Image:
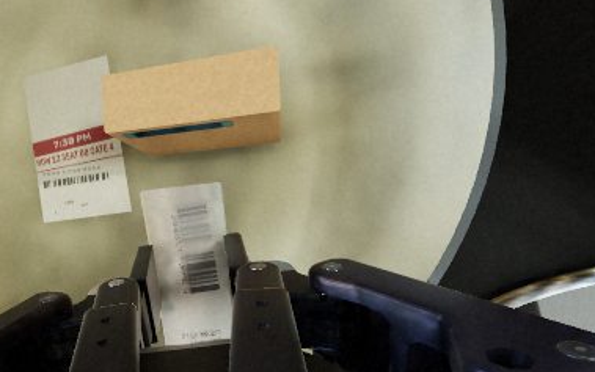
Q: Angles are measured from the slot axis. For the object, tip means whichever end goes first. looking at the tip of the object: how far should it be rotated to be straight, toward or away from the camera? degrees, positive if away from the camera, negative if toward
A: +6°
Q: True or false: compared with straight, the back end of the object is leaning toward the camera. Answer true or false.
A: false
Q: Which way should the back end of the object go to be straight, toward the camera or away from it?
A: Toward the camera, by 6°.
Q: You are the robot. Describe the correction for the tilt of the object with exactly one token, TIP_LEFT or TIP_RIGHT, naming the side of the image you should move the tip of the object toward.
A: TIP_RIGHT
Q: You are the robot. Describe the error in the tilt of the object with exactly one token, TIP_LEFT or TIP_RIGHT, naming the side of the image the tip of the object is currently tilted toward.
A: TIP_LEFT
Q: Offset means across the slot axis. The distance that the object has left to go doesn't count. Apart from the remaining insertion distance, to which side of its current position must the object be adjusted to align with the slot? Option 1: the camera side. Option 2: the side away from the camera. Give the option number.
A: 2
